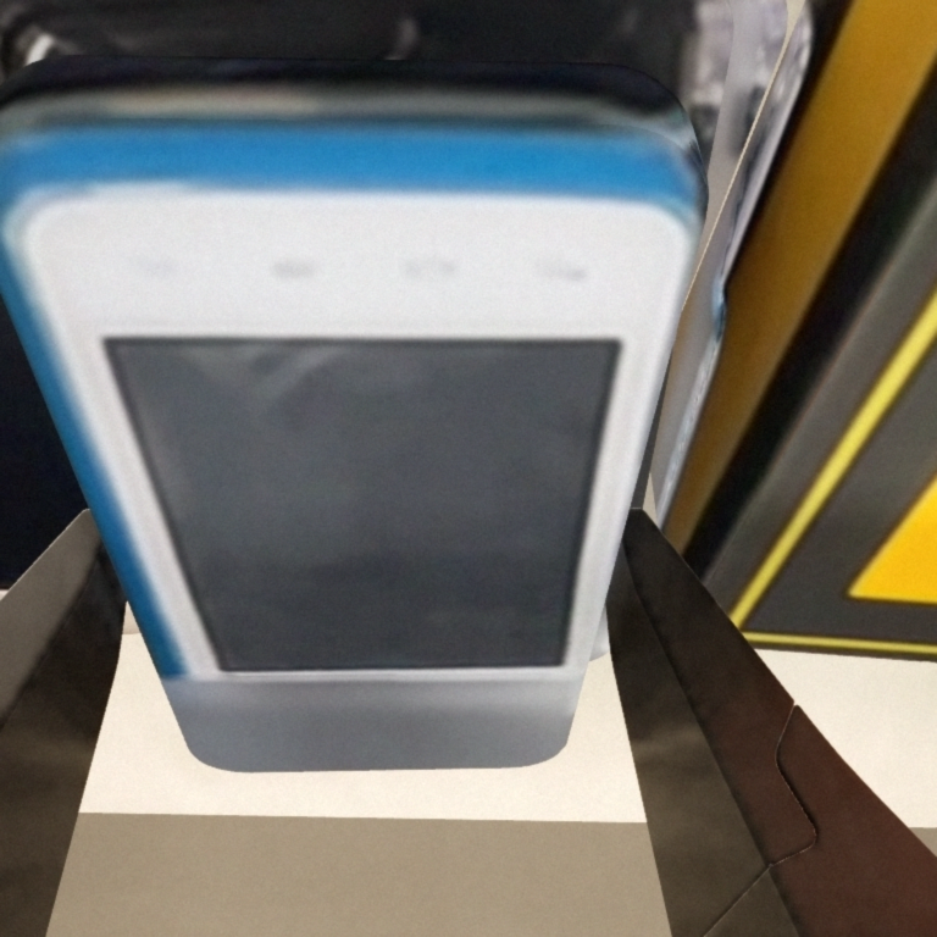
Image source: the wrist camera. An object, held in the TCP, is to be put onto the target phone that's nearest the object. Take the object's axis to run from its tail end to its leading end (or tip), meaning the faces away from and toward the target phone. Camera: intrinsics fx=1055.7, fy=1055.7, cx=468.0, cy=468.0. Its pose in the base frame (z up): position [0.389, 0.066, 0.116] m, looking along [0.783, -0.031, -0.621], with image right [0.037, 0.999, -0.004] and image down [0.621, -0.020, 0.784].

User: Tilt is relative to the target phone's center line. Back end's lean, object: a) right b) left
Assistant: a

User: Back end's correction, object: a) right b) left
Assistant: b

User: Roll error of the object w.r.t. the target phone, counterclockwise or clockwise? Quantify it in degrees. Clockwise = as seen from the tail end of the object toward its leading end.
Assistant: Clockwise, 3°

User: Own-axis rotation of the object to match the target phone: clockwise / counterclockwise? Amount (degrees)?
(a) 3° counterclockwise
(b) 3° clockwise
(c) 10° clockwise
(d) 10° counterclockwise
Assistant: a

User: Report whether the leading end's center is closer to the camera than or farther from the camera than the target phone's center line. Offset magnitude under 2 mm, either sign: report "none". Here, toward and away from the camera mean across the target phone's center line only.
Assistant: Closer

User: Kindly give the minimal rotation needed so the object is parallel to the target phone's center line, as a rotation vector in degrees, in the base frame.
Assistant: [2, 0, 0]

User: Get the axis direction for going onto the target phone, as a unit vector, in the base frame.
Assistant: [0.00, 0.00, -1.00]

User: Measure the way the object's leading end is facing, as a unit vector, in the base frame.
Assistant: [0.00, -0.04, -1.00]

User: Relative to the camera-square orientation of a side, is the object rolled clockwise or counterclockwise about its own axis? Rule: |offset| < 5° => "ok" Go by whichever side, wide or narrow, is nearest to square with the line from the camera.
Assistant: ok

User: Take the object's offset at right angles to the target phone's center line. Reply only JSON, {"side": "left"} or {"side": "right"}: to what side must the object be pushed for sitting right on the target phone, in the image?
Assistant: {"side": "right"}

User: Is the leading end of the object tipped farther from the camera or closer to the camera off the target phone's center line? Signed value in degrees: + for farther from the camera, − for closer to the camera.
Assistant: 0
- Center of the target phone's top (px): (398, 442)
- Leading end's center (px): (369, 502)
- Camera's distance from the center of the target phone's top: 15.5 cm
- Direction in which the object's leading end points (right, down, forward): [-0.03, -0.78, 0.62]
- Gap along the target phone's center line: 17.7 mm
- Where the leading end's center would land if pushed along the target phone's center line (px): (377, 399)
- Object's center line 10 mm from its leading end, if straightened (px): (364, 567)
